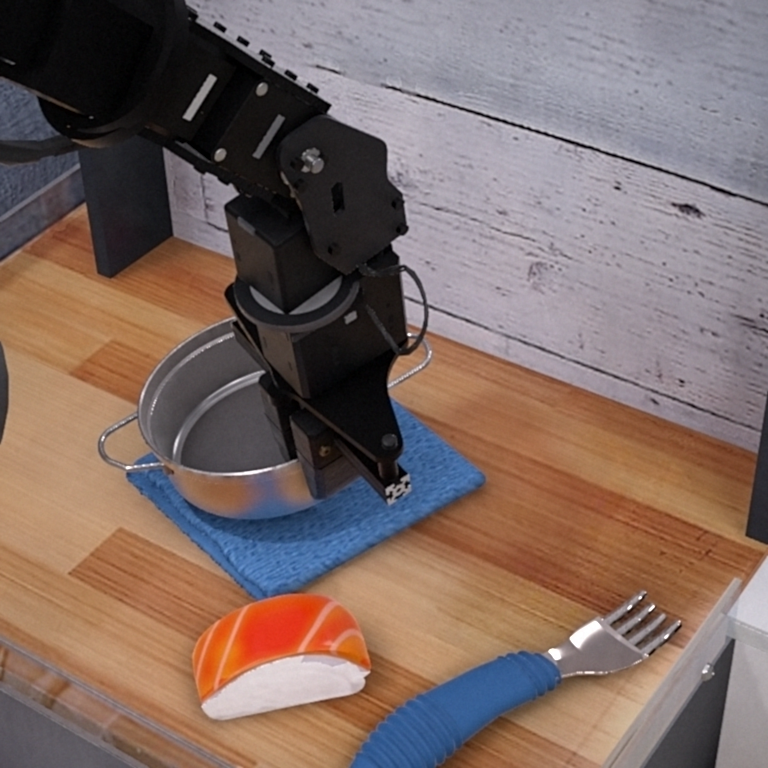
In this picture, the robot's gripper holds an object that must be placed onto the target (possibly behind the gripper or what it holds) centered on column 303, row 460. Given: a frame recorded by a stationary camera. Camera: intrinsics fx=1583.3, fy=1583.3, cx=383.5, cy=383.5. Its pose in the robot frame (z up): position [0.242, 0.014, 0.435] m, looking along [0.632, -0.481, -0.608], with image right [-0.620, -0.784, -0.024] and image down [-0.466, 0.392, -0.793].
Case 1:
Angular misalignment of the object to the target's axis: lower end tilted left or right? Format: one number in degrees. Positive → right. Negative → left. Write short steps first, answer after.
Lower end at [276, 442]
30 mm back along its center line: [258, 389]
If it were straight, that would be at [271, 385]
The difference has a component of 12.6 px left
At about 2.49 px/mm, that's 12.6 / 2.49 = 5.1 mm
Its back end leans asin(5.1 / 30) = 10° that way, so its lower end points right
=> 10

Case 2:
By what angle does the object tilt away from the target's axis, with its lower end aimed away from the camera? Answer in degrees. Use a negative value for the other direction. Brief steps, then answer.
If it were straight, the object would be seen about 51° from end-on
It's seen about 49° from end-on
Its back end leans 51 - 49 = 2° towards the camera, so its lower end points away from the camera
=> 2

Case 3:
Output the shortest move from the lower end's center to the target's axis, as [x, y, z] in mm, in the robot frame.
[-6.2, -8.8, 0.0]

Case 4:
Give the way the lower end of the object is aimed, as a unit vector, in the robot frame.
[-0.05, -0.17, -0.98]

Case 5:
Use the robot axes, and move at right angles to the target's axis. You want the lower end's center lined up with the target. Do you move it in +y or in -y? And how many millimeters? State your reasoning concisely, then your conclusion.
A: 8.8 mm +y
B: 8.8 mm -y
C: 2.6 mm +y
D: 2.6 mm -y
Move right ≈ 10.7 mm, along [-0.54, -0.84, 0.00]
Move away from the camera ≈ -0.4 mm, along [0.84, -0.54, 0.00]
y: 10.7 × -0.84 + -0.4 × -0.54 = -8.8 mm
=> B

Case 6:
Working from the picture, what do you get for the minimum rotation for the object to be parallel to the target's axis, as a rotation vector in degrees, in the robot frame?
[10, -3, 0]

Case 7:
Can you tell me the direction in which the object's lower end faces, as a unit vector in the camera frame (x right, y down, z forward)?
[0.19, 0.74, 0.65]

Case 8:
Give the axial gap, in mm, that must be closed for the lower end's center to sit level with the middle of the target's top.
10.6 mm

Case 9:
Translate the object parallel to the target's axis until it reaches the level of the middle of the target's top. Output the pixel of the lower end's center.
[277, 461]
